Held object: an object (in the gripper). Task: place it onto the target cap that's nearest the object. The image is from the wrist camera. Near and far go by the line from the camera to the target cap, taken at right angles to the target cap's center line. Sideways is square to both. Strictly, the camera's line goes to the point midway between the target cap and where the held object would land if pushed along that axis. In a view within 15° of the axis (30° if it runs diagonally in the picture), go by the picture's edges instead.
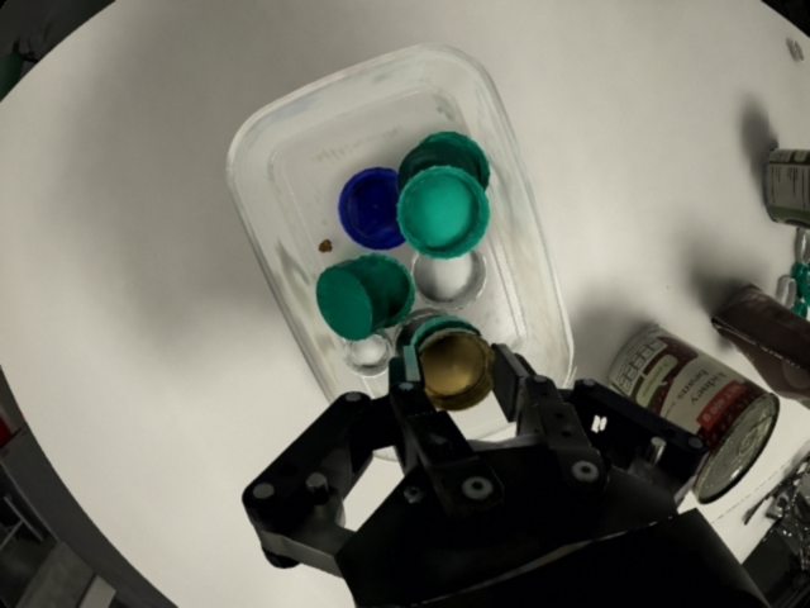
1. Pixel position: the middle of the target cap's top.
(449, 358)
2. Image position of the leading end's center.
(452, 365)
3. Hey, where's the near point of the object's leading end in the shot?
(438, 329)
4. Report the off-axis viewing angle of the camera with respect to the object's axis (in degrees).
22°
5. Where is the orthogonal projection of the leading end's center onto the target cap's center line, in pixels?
(452, 365)
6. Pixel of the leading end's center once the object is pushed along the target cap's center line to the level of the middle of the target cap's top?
(449, 358)
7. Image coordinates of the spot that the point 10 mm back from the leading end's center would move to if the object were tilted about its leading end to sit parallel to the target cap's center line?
(456, 375)
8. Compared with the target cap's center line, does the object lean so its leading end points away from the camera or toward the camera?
away
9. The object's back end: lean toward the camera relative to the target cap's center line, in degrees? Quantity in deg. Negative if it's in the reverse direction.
7
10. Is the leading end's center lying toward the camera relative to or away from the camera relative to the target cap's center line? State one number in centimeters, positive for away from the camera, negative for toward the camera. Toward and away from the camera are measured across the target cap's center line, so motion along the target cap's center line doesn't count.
0.01
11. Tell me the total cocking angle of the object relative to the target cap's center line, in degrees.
7°
